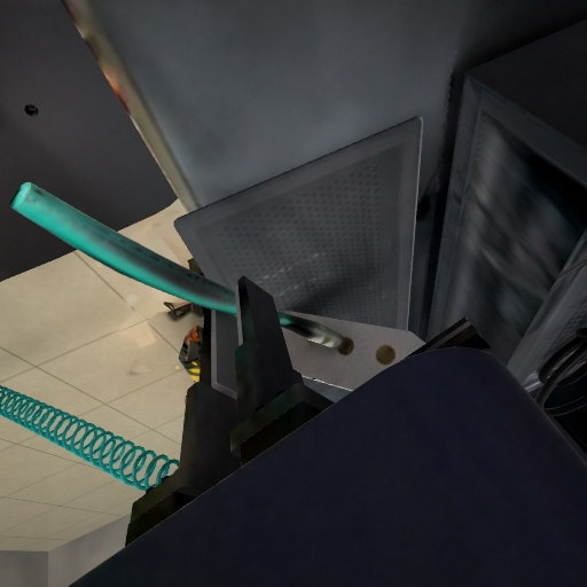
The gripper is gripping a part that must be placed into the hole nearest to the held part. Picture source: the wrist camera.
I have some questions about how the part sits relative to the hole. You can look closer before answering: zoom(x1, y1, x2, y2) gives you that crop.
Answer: zoom(270, 280, 390, 400)
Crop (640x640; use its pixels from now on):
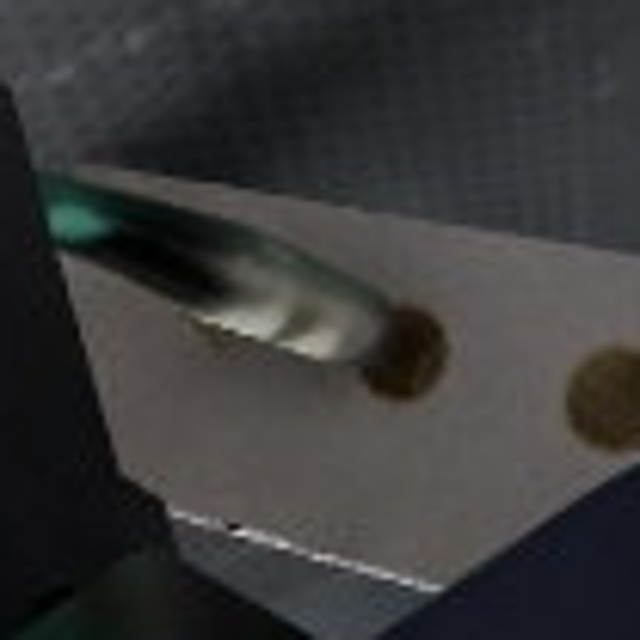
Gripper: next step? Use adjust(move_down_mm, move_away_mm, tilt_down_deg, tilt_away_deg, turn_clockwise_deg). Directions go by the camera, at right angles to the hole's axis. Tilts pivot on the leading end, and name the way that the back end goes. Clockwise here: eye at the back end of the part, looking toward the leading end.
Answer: adjust(0.5, -3.8, -2, 1, 0)
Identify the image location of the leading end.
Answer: [356, 325]
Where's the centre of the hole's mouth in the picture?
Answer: [401, 353]
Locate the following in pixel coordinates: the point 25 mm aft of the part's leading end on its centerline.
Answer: [251, 280]
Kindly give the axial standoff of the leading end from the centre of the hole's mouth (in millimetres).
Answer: 5.9
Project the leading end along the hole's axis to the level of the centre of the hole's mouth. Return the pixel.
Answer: [379, 337]
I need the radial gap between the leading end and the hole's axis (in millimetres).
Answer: 3.9
